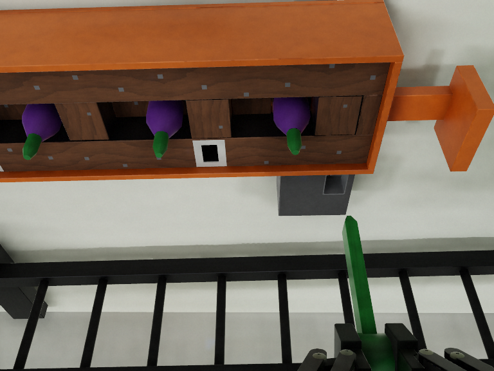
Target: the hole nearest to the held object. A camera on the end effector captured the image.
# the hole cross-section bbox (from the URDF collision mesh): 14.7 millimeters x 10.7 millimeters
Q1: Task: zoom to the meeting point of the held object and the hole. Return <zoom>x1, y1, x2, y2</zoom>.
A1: <zoom>290, 160, 420, 290</zoom>
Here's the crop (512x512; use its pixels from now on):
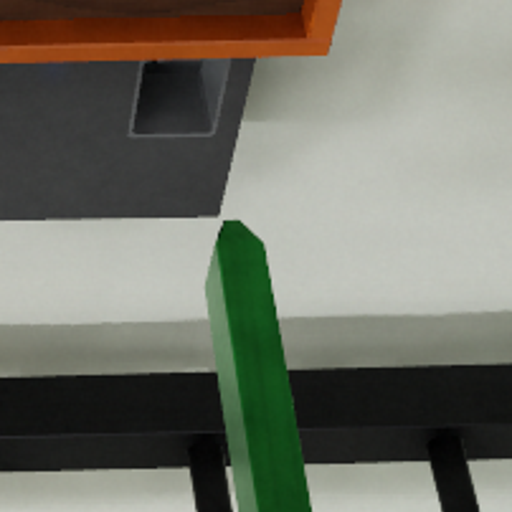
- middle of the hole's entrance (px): (178, 98)
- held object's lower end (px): (228, 232)
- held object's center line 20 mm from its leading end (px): (250, 369)
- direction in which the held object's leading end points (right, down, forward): [0.00, -0.77, 0.64]
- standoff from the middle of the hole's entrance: 21 mm
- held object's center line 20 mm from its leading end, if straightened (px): (252, 368)
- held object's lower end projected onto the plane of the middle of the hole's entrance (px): (205, 105)
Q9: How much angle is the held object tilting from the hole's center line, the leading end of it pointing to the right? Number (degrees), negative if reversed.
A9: 1
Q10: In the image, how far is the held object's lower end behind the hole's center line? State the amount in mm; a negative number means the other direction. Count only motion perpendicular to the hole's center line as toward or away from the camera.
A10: 2
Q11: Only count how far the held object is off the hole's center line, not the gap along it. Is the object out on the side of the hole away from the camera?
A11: Yes
